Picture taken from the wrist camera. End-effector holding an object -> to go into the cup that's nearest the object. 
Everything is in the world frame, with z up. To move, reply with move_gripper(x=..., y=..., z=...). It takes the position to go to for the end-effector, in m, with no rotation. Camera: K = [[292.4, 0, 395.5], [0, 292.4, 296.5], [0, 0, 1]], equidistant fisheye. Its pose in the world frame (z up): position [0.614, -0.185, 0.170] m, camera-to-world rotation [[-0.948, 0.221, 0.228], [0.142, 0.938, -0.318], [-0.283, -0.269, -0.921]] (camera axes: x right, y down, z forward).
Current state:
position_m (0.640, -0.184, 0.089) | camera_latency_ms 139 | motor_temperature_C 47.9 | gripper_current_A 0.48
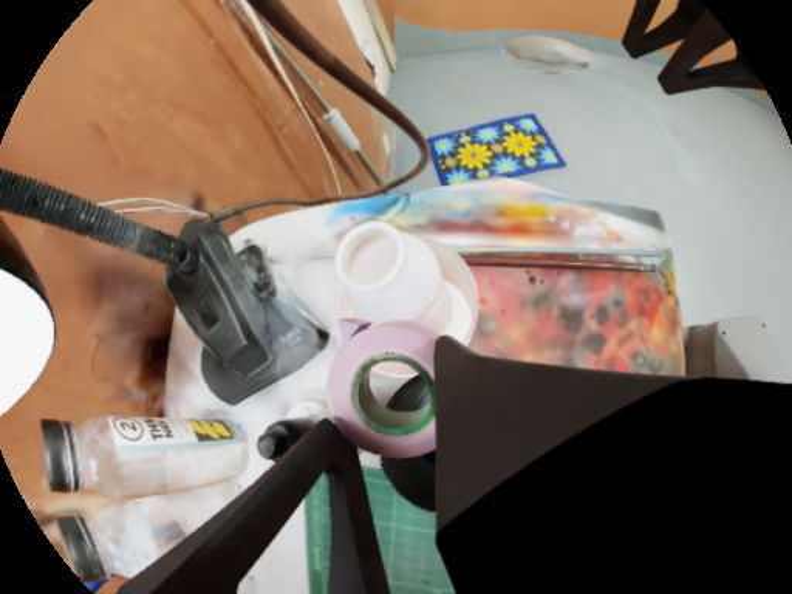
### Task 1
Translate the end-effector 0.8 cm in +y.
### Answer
move_gripper(x=0.640, y=-0.176, z=0.089)

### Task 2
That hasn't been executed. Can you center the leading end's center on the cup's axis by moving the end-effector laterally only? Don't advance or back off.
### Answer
move_gripper(x=0.628, y=-0.156, z=0.089)
